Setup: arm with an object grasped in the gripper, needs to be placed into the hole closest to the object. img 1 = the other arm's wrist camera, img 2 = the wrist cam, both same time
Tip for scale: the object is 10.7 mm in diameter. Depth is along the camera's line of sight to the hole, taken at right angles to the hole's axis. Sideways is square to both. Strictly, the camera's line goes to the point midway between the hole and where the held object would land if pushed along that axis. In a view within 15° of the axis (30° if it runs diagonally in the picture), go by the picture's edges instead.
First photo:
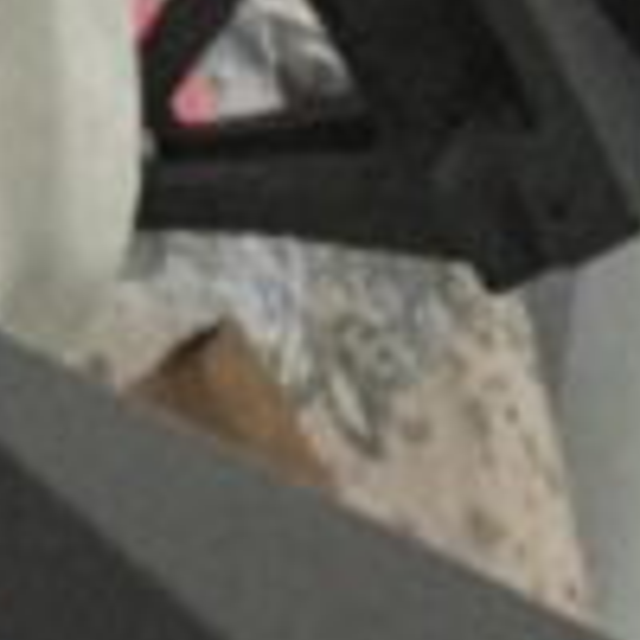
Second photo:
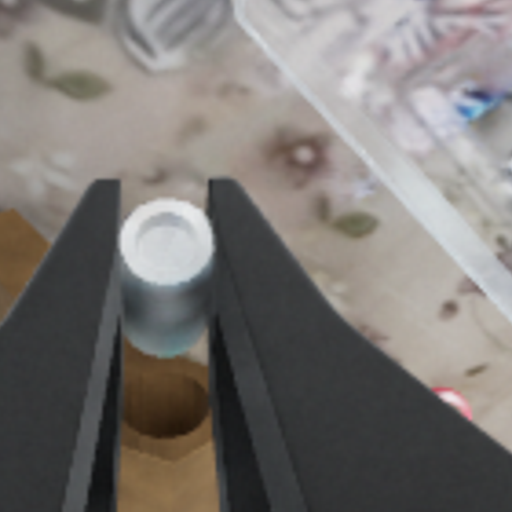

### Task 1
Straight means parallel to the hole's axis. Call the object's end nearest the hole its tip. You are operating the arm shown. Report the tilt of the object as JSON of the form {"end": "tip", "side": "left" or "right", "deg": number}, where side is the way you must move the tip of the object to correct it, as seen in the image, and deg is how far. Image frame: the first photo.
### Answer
{"end": "tip", "side": "right", "deg": 22}
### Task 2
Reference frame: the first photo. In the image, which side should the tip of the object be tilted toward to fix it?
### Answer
Right
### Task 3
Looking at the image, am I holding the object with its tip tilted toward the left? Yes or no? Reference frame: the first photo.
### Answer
Yes
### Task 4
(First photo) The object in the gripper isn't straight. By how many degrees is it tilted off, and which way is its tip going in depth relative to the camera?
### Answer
17°, tip away from the camera
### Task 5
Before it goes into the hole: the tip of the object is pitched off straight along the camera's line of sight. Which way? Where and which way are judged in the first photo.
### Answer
Away from the lens
